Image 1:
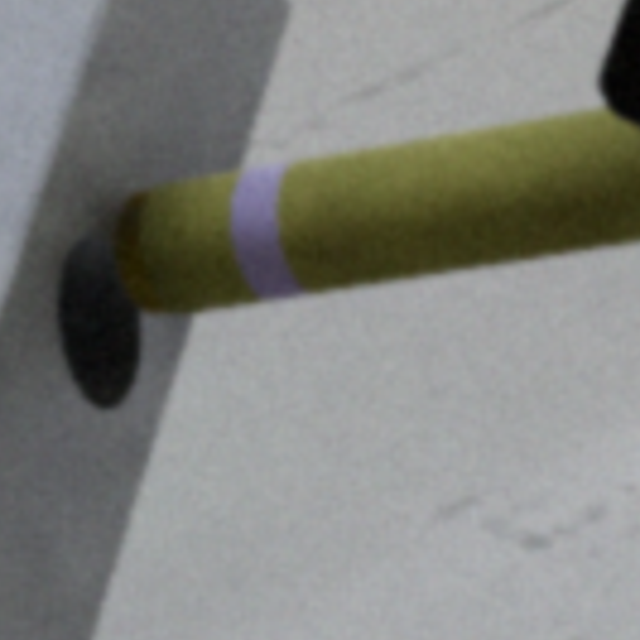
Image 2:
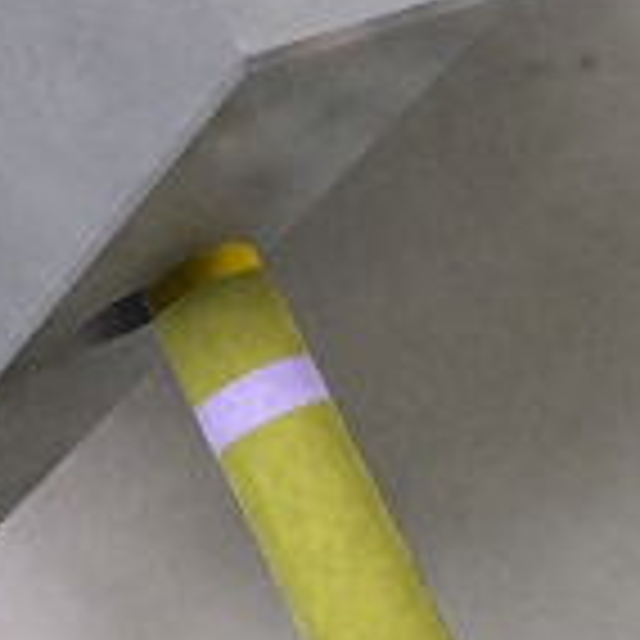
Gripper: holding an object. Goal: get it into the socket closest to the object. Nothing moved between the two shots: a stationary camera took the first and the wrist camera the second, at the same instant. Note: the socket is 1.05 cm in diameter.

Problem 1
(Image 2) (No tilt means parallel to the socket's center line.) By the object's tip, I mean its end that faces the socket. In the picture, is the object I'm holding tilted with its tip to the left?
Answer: No
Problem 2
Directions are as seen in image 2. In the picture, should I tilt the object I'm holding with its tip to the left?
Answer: Yes
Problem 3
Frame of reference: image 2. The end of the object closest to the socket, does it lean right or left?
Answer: It leans right.
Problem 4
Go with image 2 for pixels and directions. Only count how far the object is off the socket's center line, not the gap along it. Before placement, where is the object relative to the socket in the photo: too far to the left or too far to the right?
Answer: It's too far to the right.
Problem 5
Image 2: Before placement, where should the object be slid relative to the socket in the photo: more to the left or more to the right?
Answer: It should be slid more to the left.
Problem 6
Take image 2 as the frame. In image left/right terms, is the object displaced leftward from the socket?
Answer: No
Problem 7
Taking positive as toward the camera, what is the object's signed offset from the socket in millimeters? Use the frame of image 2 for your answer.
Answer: +5 mm
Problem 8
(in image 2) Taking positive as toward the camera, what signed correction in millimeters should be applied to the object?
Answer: -5 mm
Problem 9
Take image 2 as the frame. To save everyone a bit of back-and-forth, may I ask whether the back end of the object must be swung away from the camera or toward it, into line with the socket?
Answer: Away
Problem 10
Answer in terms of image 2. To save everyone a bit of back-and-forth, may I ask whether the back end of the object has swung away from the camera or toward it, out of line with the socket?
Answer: Toward
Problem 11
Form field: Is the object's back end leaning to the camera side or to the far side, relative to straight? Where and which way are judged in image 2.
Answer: The back end leans 2° to the camera side.
